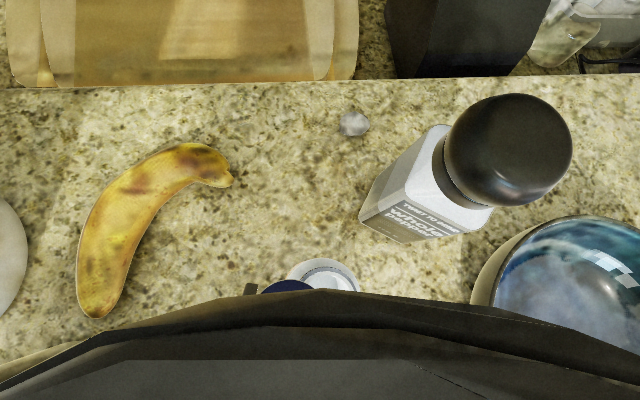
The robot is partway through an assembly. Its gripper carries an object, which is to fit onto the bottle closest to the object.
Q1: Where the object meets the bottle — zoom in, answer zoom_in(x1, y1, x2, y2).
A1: zoom_in(180, 190, 390, 400)
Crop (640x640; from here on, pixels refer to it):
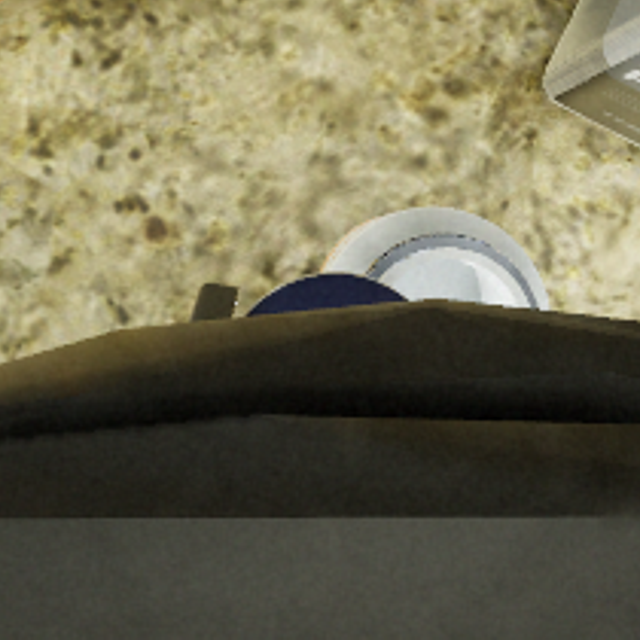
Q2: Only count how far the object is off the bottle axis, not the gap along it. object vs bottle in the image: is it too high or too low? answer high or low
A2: low
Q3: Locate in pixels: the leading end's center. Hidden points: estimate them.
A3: [331, 389]
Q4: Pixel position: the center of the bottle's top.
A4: [449, 338]
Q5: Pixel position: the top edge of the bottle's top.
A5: [448, 247]
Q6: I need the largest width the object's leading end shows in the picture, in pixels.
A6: 244
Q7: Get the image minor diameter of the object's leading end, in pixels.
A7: 229
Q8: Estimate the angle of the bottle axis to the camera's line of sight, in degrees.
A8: 9
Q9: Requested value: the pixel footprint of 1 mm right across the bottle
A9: 5.3
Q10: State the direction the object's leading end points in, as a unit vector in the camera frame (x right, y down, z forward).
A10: [-0.15, 0.16, 0.98]
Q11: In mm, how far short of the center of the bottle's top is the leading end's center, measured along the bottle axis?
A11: Hard to tell from nearly end-on: about 11 to 32 mm. A look from the side would settle it.
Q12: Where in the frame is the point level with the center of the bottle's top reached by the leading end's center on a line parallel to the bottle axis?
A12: [329, 376]
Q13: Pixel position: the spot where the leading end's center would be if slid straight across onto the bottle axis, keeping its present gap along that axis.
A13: [461, 348]
